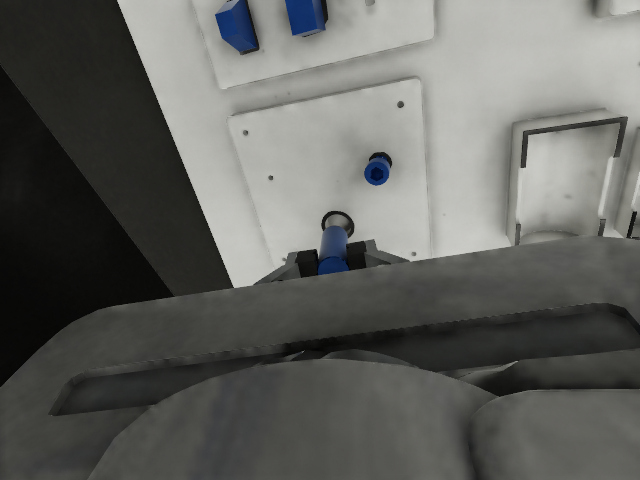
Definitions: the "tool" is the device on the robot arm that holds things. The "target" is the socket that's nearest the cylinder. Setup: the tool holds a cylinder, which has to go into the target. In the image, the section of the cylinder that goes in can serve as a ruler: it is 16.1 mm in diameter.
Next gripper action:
Swing the cylinder's tail end 7° to the left and 15° further from the camera, pivoting on its leading end. Move the cylinder 0.9 mm to the left and 2.1 mm nearer to the camera. Then slide it straight in.
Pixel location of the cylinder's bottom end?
(334, 237)
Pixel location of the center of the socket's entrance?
(337, 226)
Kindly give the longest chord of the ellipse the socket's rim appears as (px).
26
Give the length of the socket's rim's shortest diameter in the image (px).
23
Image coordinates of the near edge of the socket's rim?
(342, 215)
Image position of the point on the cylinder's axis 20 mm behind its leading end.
(334, 248)
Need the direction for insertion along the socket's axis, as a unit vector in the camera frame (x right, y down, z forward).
[0.25, -0.50, 0.83]
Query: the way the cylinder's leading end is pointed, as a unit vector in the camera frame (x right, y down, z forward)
[0.06, -0.33, 0.94]
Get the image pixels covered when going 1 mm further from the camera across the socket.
1.3
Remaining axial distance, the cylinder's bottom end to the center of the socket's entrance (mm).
10.6 mm
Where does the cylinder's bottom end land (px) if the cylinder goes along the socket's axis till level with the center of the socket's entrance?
(338, 229)
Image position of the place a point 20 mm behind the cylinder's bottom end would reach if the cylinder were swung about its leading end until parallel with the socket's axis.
(327, 254)
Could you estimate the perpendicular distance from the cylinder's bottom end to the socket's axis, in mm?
2.3
